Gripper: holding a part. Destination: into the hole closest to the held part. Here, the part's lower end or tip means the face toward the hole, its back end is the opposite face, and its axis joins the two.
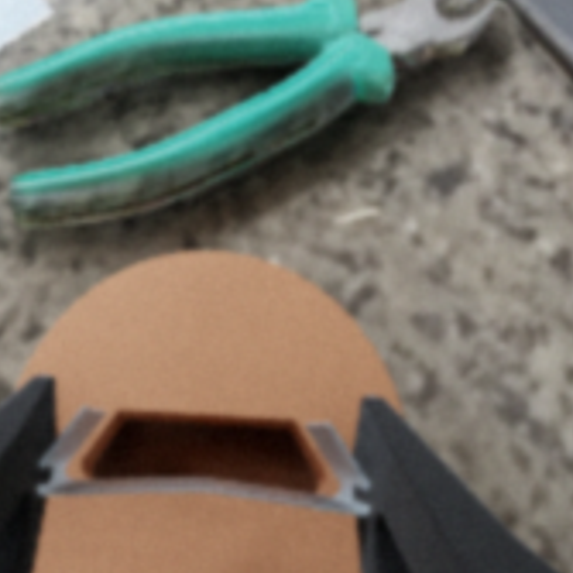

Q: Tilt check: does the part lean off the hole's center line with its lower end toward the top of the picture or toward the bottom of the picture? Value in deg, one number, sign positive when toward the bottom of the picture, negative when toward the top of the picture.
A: -6
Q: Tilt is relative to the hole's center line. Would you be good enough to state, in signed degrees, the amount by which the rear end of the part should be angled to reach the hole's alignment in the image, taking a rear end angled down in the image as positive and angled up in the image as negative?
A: -6°
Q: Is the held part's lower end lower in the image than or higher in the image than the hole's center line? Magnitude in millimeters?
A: 2.6 mm lower
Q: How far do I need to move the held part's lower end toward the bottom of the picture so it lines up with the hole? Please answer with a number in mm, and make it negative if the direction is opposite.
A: -2.6
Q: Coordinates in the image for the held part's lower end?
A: (203, 454)
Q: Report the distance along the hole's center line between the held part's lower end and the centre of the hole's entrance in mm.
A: Unclear when looking along the axis: about 20 to 36 mm. A side view would settle it.
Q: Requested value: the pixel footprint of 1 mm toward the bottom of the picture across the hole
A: 5.6
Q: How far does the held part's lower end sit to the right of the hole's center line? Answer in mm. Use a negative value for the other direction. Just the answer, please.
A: 0.4
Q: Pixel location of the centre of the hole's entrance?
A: (204, 449)
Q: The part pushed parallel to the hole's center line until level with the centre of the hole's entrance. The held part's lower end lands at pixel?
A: (206, 464)
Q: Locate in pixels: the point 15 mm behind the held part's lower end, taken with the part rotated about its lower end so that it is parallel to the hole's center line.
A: (201, 446)
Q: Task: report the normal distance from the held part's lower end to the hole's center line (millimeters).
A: 2.6
